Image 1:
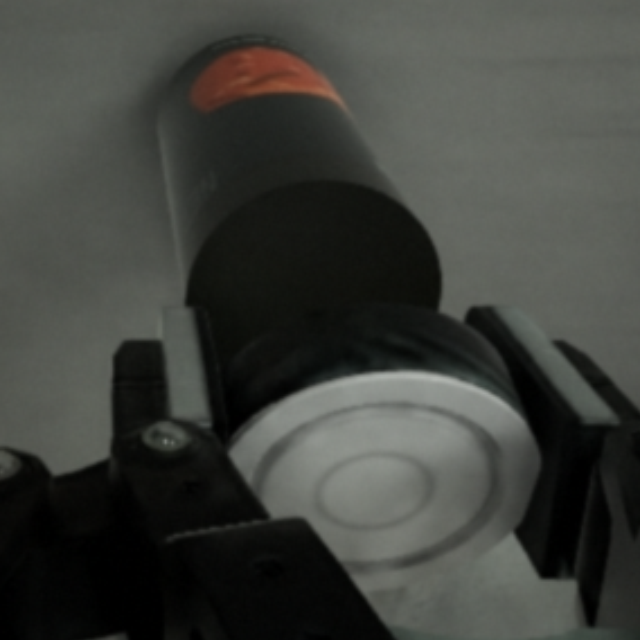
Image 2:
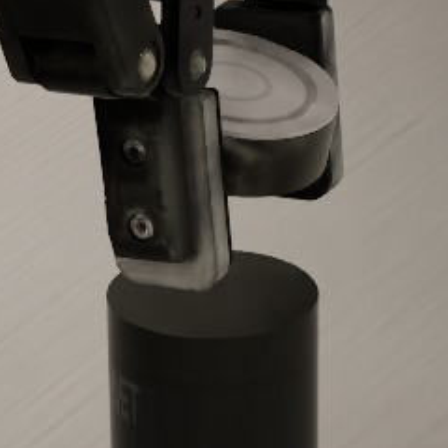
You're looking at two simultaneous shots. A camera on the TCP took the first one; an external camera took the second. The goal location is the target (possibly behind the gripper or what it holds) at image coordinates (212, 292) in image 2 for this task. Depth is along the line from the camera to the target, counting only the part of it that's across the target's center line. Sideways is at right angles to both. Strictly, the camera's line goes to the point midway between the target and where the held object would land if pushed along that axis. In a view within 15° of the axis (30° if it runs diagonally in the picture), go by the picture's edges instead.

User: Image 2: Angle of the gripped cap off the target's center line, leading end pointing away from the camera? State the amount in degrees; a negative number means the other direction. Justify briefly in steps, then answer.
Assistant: If it were straight, the gripped cap would be seen about 68° from end-on
It's seen about 62° from end-on
Its rear end leans 68 - 62 = 6° closer to the camera, so its leading end points farther from the camera
Answer: 6

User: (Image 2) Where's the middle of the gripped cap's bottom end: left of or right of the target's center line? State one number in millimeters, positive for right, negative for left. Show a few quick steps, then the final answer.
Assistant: Leading end at (219, 141), target at (212, 292)
Gap along the axis ≈ 31.0 mm
Pushed straight on, it lands at (220, 293)
Its miss has a component of 8.5 px right
Scale that way ≈ 5.31 px/mm
Offset = 8.5 / 5.31 = 1.6 mm
Answer: 1.6

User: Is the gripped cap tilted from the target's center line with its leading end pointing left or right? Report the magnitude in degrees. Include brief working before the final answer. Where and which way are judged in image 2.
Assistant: Leading end at (219, 141)
10 mm back along its center line: (229, 94)
If it were straight, that would be at (218, 90)
The difference has a component of 10.1 px right
At about 5.46 px/mm, that's 10.1 / 5.46 = 1.8 mm
Its rear end leans asin(1.8 / 10) = 10° that way, so its leading end points left
Answer: left, 10°
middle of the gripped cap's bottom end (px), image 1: (355, 417)
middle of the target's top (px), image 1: (312, 298)
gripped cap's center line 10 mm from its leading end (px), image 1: (369, 475)
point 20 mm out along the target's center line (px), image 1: (337, 364)
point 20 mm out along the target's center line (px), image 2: (211, 195)
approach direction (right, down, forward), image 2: [0.03, 0.90, 0.43]
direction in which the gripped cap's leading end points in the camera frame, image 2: [-0.15, 0.84, 0.53]
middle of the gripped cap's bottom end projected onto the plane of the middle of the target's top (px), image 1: (314, 307)

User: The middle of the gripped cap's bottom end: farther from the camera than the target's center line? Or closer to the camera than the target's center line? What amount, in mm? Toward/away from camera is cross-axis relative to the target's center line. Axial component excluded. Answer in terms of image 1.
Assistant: farther, 1.6 mm
